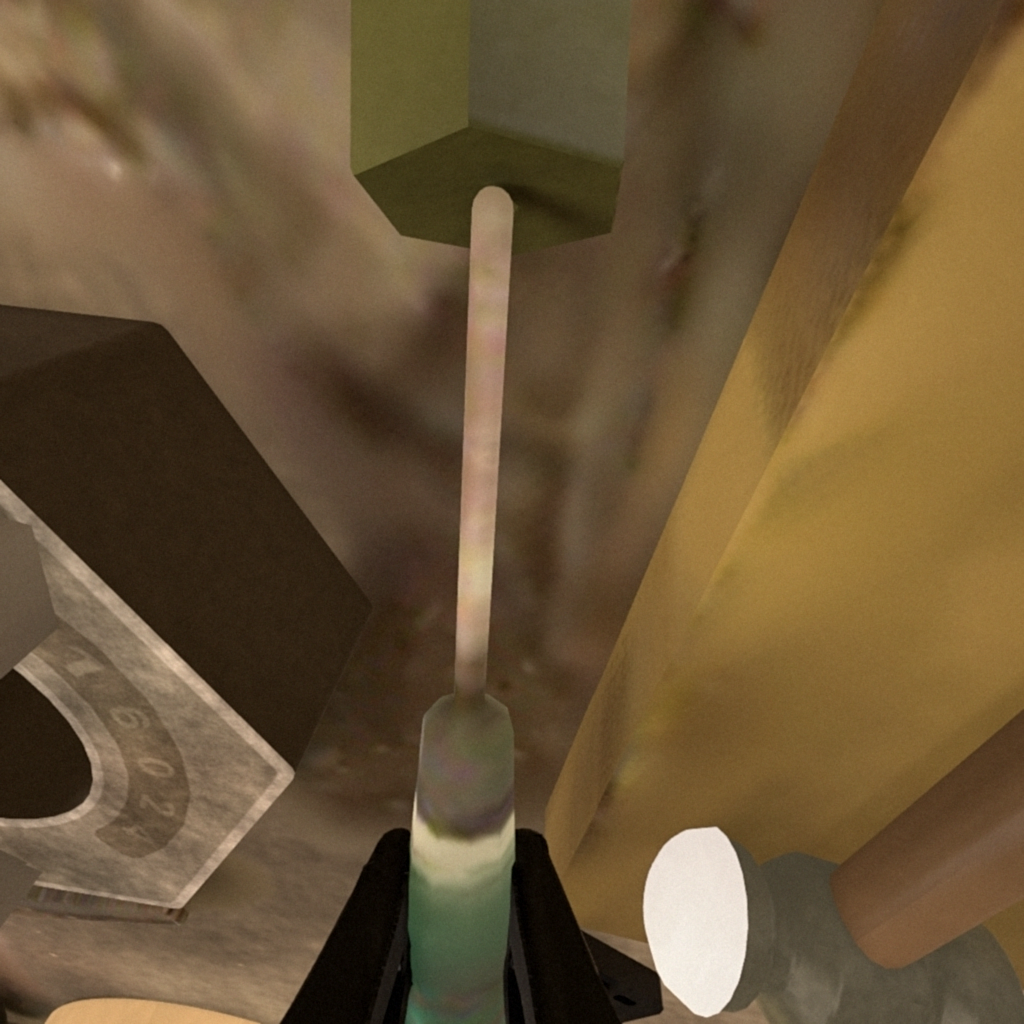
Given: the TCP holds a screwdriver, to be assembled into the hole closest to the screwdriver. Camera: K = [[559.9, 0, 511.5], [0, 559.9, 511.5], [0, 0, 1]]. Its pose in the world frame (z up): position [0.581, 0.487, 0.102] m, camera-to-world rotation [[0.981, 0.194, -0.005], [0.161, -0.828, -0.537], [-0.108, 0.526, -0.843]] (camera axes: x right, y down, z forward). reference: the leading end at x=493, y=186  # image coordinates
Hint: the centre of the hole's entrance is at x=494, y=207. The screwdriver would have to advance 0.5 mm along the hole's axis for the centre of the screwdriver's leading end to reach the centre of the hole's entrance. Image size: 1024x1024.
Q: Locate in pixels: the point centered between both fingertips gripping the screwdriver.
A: x=461, y=856
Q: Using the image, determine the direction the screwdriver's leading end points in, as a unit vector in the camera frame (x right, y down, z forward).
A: [0.07, -0.94, -0.33]
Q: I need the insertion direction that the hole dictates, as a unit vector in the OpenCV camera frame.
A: [0.03, -0.99, -0.10]
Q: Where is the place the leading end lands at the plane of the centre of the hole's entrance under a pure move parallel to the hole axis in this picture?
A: x=494, y=180
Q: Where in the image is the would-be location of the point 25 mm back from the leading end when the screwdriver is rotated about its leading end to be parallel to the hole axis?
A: x=486, y=452
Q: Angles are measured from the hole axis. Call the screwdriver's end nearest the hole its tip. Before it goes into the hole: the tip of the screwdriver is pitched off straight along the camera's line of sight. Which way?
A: Toward the lens
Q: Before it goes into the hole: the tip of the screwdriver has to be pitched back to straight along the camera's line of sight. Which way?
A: Away from the lens
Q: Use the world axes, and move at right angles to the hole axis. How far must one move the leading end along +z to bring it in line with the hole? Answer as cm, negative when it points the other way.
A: -0.50
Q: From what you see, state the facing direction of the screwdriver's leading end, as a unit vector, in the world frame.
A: [-0.12, 0.97, -0.22]
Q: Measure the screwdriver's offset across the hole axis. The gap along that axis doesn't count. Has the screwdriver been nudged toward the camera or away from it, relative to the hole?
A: Toward it
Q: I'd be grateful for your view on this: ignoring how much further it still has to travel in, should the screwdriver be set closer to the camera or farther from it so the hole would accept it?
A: farther
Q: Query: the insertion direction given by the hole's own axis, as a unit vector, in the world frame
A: [-0.16, 0.88, -0.45]
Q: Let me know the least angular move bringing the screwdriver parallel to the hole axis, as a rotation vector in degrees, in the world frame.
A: [-14, -1, 3]
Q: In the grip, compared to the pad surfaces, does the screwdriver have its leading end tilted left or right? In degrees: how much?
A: right, 1°
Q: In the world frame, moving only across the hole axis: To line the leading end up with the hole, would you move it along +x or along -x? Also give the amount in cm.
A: -x, 0.02 cm
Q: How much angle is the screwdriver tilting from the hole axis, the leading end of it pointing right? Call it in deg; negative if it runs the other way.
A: 1
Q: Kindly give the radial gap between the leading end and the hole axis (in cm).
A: 0.56 cm
